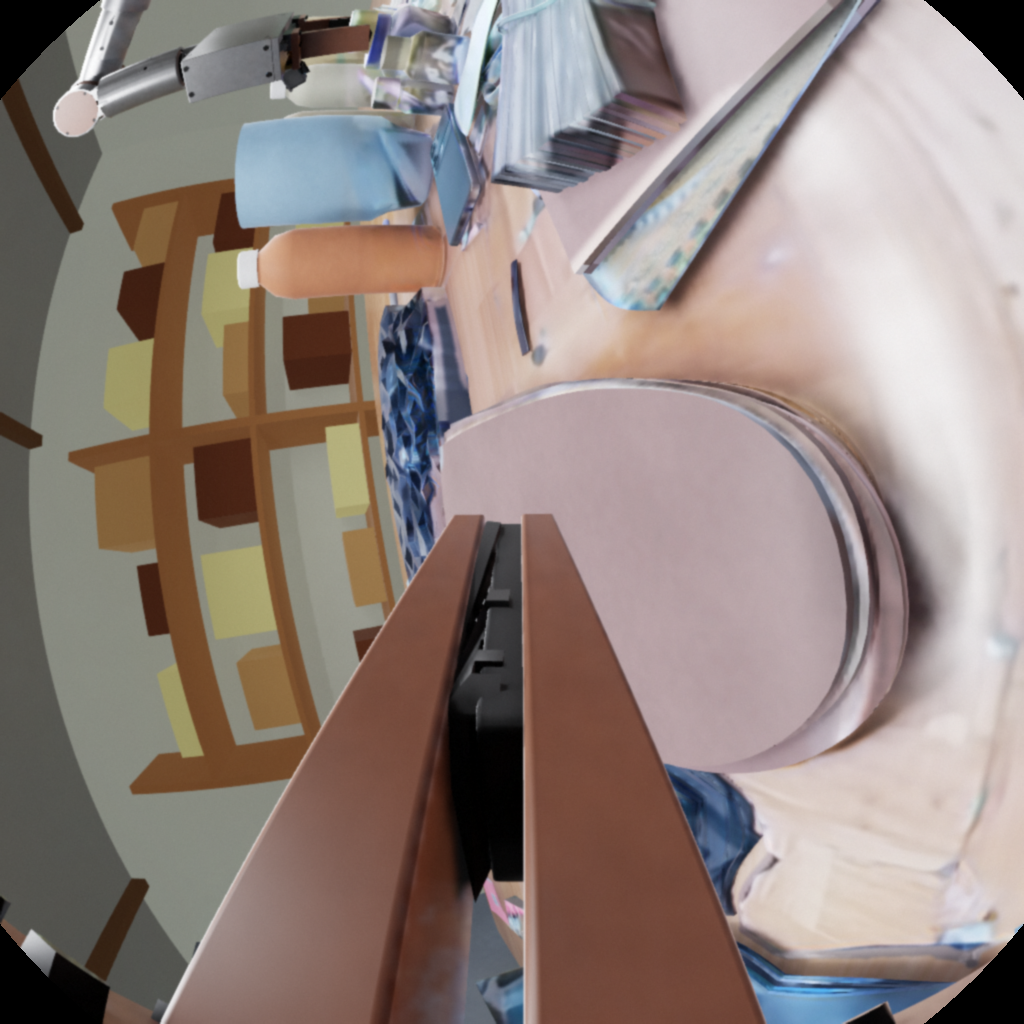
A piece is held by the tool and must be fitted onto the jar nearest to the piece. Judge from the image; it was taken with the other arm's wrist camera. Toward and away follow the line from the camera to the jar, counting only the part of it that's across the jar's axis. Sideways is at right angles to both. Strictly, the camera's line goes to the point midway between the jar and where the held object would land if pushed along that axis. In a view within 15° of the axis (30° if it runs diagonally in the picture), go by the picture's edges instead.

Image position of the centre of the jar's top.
(383, 52)
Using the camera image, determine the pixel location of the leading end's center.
(372, 32)
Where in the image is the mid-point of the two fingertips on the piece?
(366, 31)
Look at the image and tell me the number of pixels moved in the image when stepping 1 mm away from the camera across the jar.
0.1
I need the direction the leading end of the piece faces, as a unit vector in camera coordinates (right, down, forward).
[0.90, -0.14, 0.41]
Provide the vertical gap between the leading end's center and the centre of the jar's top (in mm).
13.5
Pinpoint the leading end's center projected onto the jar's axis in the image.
(369, 51)
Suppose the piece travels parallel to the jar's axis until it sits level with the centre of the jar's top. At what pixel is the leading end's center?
(386, 33)
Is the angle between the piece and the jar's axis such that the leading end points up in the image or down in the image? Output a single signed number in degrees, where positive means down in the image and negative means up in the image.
2
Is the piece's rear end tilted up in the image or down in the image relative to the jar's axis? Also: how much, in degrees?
2° up
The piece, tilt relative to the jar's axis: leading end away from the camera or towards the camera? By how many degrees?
1° away
